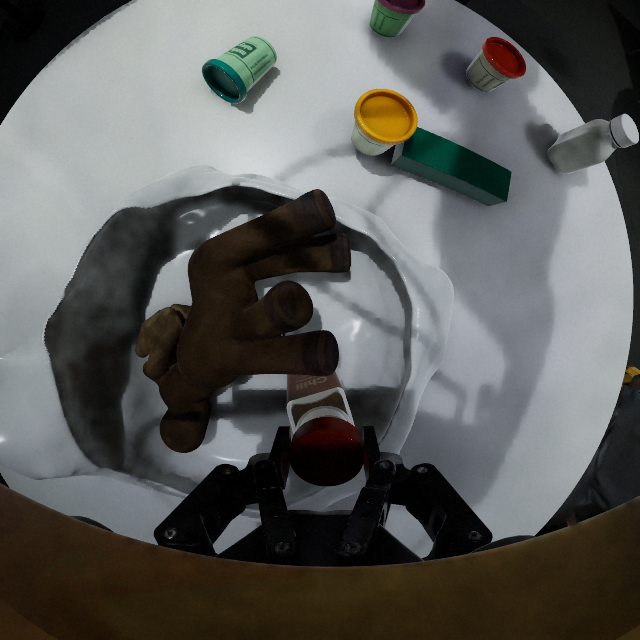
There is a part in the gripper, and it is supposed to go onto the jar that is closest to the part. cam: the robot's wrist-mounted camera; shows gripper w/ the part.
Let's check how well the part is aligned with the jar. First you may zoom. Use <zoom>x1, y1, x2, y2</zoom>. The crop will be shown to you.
<zoom>270, 400, 380, 510</zoom>
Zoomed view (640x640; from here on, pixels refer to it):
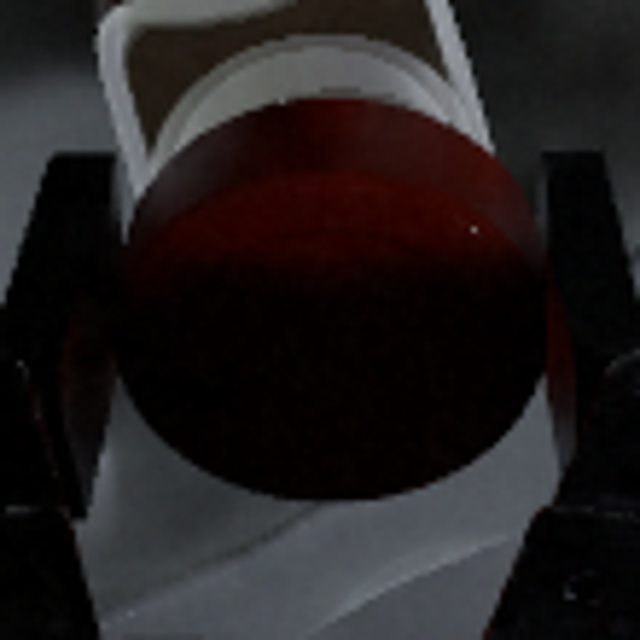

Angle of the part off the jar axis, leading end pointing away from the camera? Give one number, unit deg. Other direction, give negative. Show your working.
If it were straight, the part would be seen about 32° from end-on
It's seen about 36° from end-on
Its tail end leans 36 - 32 = 4° away from the camera, so its leading end points towards the camera
So: -4

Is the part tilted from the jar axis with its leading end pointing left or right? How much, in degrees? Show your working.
Leading end at [333, 268]
10 mm back along its center line: [330, 324]
If it were straight, that would be at [344, 318]
The difference has a component of 14.5 px left
At about 9.84 px/mm, that's 14.5 / 9.84 = 1.5 mm
Its tail end leans asin(1.5 / 10) = 9° that way, so its leading end points right
So: right, 9 deg

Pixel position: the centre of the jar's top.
[329, 242]

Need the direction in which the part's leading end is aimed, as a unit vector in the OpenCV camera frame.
[0.05, -0.24, 0.97]

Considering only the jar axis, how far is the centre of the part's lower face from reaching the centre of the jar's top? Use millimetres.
5.9 mm

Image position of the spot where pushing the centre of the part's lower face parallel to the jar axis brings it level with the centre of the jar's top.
[327, 241]
